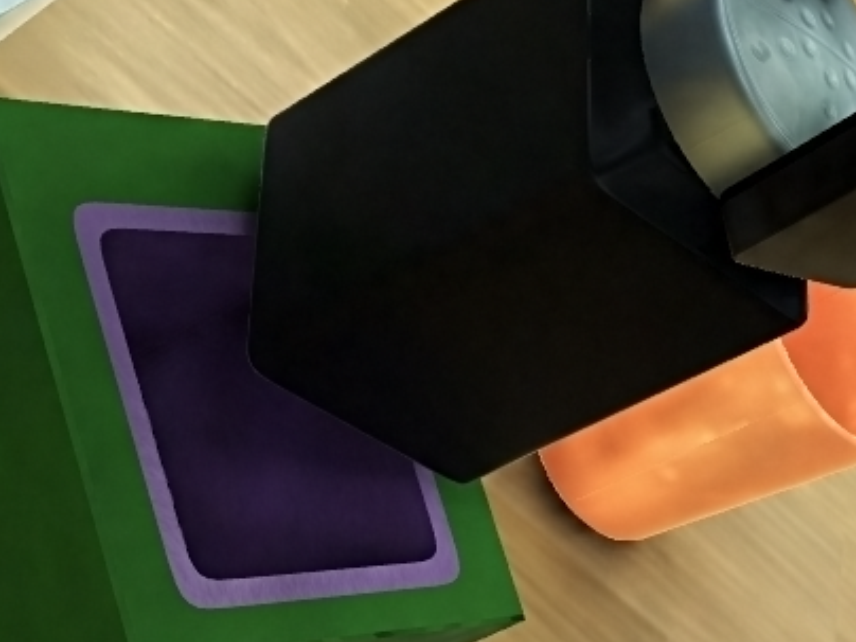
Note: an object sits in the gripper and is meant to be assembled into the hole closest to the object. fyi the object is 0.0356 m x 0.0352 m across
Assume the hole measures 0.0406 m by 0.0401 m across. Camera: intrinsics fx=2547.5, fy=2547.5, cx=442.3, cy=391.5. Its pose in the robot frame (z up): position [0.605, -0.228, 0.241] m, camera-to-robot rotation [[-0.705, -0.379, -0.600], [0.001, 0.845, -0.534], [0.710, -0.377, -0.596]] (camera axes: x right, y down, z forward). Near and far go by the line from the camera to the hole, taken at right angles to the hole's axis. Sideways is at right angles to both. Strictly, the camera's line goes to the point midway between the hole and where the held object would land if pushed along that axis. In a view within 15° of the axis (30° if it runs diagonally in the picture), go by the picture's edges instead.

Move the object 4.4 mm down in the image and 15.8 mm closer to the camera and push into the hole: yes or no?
No. Twist the object 26.2 deg counterclockwise, as seen from its rear end. Then make that move, and guide it straight in.
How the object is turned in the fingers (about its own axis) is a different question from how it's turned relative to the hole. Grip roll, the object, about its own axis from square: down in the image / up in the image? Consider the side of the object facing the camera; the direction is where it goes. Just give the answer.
Up
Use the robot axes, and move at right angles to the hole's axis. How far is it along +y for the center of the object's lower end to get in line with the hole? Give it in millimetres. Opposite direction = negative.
14.2
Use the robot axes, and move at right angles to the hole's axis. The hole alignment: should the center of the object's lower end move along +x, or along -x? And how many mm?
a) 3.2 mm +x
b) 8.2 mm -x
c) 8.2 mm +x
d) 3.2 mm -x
c
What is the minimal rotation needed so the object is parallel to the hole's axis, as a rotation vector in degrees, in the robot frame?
[1, 0, 0]
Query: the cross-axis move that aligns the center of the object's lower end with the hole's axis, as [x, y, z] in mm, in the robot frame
[8.2, 14.2, 0.0]
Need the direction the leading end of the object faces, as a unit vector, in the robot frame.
[0.01, -0.02, -1.00]
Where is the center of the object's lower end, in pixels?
(361, 305)
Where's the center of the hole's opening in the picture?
(274, 399)
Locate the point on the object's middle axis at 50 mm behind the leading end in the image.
(697, 121)
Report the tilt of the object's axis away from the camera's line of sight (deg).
52.4 deg
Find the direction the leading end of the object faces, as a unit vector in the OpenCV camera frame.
[-0.71, 0.36, 0.60]
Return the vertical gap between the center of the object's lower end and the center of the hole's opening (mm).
5.1 mm
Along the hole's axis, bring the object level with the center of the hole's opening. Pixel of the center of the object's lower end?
(331, 322)
